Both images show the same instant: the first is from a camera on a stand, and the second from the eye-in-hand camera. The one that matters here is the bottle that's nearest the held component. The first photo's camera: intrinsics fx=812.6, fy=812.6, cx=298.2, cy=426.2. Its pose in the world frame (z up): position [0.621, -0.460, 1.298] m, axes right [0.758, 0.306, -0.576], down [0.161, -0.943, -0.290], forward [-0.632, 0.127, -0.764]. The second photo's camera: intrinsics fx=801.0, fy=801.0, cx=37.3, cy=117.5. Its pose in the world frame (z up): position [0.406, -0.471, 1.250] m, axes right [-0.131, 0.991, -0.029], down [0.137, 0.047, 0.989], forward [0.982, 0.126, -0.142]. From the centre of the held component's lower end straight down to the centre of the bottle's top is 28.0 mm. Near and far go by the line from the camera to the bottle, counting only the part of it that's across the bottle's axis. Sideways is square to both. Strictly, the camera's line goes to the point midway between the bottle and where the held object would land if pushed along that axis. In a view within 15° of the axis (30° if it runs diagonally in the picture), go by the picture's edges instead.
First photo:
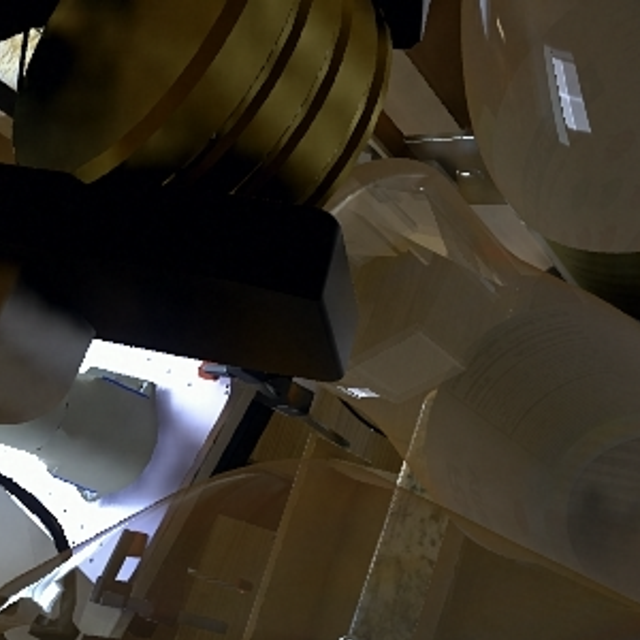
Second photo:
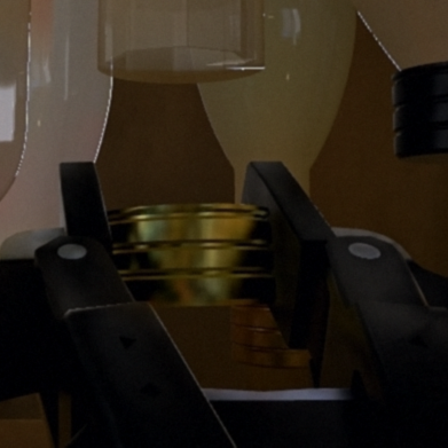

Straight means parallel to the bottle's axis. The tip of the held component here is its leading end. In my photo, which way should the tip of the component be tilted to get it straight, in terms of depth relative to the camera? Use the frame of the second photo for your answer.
Toward the camera
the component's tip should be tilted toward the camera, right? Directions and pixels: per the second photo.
yes
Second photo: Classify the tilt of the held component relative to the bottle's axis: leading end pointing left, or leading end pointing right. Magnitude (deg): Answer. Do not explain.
left, 4°
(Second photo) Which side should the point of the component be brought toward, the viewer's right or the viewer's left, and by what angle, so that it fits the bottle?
The viewer's right, 4°
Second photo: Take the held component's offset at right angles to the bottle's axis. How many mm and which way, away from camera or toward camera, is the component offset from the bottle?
5 mm away from the camera.
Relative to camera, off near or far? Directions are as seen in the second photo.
Far
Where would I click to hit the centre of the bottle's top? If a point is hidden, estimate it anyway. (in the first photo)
[355, 266]
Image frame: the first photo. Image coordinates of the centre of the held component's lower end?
[254, 134]
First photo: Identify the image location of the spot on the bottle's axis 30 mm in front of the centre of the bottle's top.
[205, 140]
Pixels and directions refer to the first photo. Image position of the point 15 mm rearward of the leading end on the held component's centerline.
[144, 37]
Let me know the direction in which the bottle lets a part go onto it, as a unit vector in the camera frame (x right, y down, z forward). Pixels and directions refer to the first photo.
[0.58, 0.29, 0.76]
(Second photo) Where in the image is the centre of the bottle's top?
[179, 68]
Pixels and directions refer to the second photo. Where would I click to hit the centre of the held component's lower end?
[179, 212]
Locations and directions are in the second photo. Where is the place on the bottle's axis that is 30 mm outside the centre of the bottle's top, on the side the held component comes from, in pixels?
[178, 222]
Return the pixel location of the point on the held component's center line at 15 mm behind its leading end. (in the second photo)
[184, 290]
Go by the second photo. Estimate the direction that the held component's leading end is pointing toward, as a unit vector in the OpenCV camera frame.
[-0.02, -0.98, 0.22]
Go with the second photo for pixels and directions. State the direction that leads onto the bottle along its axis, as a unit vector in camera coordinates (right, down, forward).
[0.03, -0.99, 0.14]
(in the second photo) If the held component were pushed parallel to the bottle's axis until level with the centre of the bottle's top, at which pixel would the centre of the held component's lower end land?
[180, 73]
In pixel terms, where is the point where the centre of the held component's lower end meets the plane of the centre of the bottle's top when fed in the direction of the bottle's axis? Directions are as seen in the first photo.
[387, 256]
